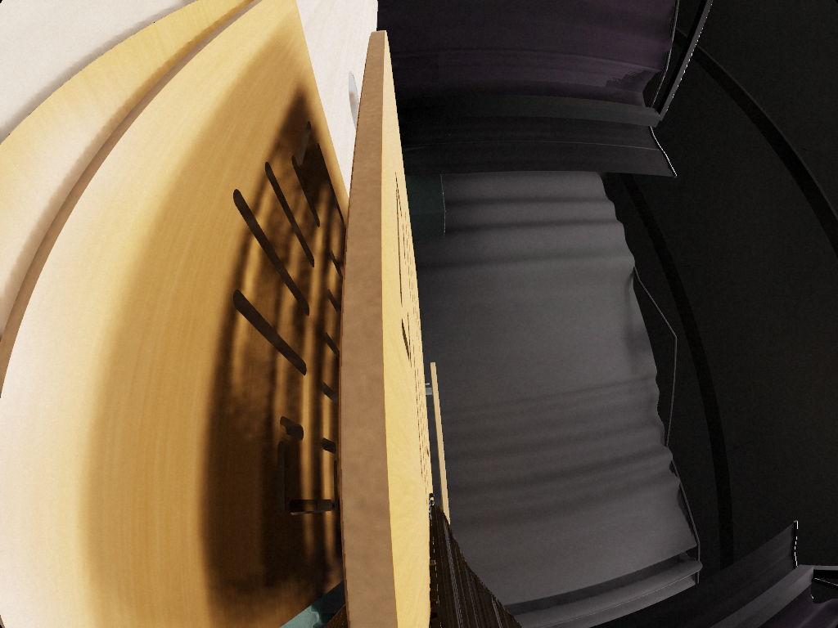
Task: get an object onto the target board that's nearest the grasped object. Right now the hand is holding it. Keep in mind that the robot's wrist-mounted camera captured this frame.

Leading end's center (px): [402, 345]
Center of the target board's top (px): [318, 318]
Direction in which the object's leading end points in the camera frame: [-1.00, 0.09, 0.02]
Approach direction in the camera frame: [-1.00, 0.09, 0.02]
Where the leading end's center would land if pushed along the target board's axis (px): [336, 350]
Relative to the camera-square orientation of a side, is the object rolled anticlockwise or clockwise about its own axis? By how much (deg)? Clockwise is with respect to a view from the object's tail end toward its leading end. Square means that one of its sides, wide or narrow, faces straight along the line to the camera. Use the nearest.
Clockwise, 24°
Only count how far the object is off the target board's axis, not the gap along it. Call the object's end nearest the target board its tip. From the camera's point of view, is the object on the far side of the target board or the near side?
The far side
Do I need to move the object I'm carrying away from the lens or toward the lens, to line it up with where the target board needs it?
I need to move it toward the lens.
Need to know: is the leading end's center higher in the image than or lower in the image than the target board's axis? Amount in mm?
Lower, 10 mm
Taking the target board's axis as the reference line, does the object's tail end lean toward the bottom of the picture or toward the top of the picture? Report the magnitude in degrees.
0°
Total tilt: 0°
